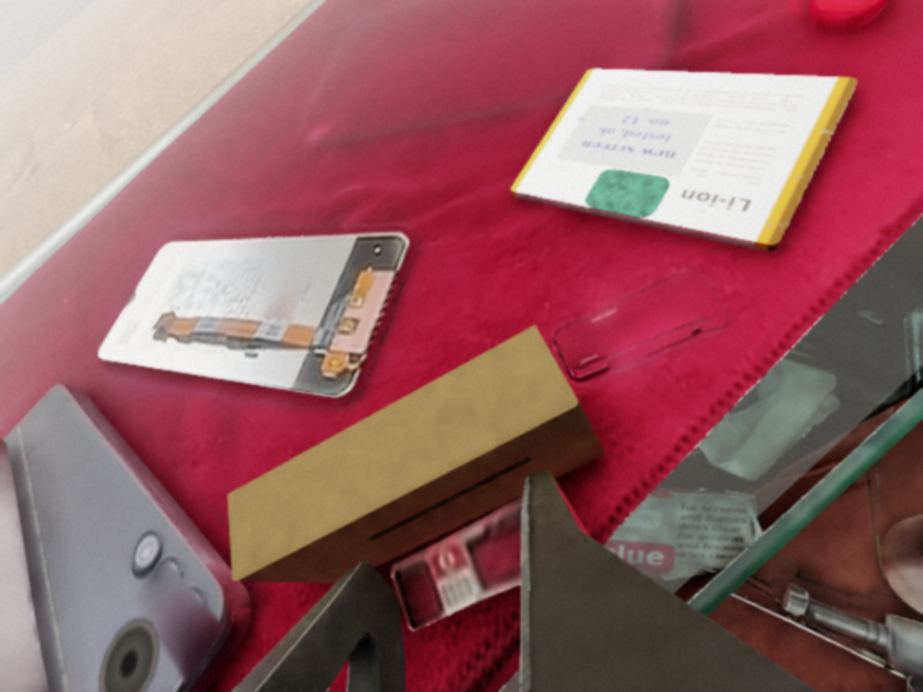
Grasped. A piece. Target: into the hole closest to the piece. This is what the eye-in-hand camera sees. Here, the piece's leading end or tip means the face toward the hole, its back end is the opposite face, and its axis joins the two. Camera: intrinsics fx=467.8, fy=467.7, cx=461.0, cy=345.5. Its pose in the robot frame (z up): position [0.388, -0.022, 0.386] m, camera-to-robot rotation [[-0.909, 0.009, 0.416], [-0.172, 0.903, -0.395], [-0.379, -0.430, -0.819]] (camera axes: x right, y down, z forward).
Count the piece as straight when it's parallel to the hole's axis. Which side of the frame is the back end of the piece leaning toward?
Right
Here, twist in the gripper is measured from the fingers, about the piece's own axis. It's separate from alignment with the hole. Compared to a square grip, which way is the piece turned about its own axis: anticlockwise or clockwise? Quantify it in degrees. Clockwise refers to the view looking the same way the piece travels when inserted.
anticlockwise, 10°
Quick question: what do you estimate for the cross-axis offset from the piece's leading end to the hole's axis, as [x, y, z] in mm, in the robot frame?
[0.3, 0.2, 0.3]
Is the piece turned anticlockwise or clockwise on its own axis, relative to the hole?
anticlockwise
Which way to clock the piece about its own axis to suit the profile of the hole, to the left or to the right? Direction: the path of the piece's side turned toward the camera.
right
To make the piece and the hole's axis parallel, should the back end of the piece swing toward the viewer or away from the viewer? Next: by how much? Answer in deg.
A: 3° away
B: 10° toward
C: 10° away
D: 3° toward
B
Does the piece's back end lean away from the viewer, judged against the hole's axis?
yes
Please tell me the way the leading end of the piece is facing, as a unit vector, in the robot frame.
[0.52, -0.83, 0.19]
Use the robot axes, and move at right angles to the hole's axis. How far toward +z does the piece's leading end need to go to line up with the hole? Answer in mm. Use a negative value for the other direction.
0.3
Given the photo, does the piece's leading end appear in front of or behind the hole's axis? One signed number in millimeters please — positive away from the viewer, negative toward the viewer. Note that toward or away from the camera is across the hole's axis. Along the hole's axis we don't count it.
0.2
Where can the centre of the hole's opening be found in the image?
(447, 500)
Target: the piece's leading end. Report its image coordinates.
(458, 527)
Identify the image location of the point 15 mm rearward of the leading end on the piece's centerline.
(486, 596)
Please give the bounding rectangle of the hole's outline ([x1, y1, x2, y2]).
[364, 456, 532, 541]
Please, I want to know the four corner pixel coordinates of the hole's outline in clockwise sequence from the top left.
(364, 539), (528, 456), (532, 460), (372, 541)
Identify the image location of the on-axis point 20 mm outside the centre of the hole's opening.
(477, 590)
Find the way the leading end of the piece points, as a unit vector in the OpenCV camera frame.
[-0.40, -0.83, 0.39]
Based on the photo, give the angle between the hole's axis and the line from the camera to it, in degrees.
73°
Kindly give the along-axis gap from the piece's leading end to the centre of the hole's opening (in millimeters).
6.6 mm
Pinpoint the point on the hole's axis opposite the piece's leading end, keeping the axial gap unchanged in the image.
(456, 528)
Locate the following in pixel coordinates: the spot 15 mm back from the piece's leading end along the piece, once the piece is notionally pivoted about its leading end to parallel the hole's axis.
(481, 597)
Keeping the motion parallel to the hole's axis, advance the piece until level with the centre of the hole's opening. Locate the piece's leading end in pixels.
(449, 500)
